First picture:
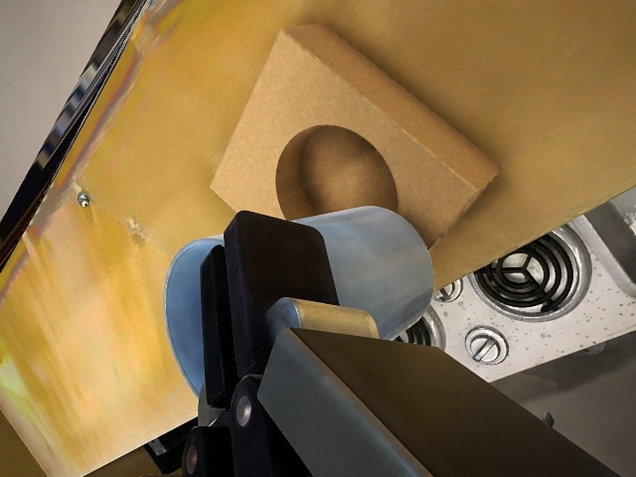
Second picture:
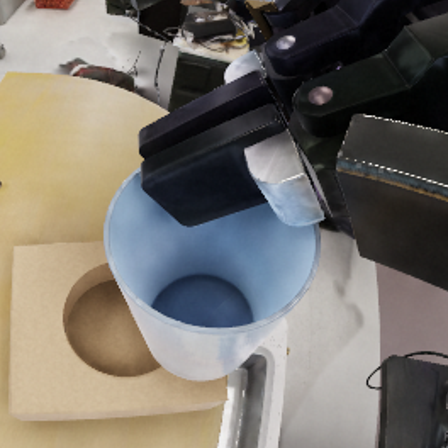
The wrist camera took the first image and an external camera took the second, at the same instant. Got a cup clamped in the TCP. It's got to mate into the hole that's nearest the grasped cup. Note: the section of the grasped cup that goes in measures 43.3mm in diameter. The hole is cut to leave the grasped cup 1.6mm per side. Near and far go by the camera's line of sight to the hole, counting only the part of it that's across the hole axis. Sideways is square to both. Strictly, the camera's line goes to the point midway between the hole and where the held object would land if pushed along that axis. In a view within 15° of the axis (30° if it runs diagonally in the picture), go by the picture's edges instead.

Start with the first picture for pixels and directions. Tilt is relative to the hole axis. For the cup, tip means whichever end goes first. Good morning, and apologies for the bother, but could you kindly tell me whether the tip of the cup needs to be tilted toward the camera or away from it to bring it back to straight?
Away
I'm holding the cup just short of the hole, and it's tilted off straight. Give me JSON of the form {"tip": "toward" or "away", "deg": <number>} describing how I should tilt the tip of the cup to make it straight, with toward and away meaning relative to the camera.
{"tip": "away", "deg": 2}
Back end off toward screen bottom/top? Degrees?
Toward screen top, 11°
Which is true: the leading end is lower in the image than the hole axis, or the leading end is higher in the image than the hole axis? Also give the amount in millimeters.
lower, 28 mm
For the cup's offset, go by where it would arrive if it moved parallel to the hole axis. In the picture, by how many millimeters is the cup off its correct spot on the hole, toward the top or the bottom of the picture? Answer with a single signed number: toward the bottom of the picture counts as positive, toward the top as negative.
+28 mm
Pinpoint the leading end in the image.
[378, 268]
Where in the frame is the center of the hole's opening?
[333, 195]
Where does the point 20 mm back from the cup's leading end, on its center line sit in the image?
[339, 286]
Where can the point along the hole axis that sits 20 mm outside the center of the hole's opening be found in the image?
[299, 214]
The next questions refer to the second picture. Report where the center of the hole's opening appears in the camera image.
[125, 315]
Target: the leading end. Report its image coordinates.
[200, 325]
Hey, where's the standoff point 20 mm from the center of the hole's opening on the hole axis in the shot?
[128, 294]
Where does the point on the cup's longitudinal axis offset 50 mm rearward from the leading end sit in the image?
[209, 258]
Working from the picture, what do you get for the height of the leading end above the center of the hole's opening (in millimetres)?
4 mm
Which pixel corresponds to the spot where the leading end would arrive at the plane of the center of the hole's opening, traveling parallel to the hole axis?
[198, 328]
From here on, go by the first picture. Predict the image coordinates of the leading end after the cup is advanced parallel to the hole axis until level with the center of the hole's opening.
[383, 263]
